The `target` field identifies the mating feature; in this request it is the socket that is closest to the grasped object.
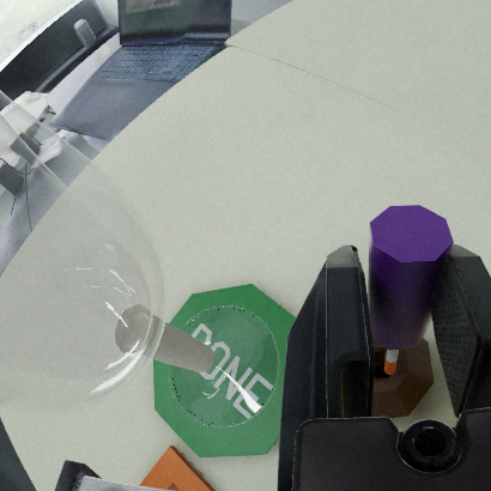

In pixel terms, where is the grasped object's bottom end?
(389, 370)
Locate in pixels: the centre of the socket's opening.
(380, 364)
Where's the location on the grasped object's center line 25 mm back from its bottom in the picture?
(394, 340)
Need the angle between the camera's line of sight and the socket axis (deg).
8.6
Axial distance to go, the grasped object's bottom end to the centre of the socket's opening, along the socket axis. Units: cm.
Can't tell exactly when looking along the axis: roughly 0.00 to 1.50 cm. A look from the side would settle it.
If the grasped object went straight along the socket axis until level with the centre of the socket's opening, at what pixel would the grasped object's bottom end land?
(389, 371)
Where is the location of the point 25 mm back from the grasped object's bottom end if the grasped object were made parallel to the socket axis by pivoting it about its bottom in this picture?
(390, 360)
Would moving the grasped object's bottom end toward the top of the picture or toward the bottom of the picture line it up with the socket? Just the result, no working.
Up
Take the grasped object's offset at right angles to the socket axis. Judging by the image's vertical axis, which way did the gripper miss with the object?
Down
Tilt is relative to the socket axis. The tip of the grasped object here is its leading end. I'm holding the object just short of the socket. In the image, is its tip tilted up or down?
Down
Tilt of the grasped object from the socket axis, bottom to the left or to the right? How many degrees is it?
3.3° left
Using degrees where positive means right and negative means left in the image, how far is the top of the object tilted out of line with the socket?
3.3°
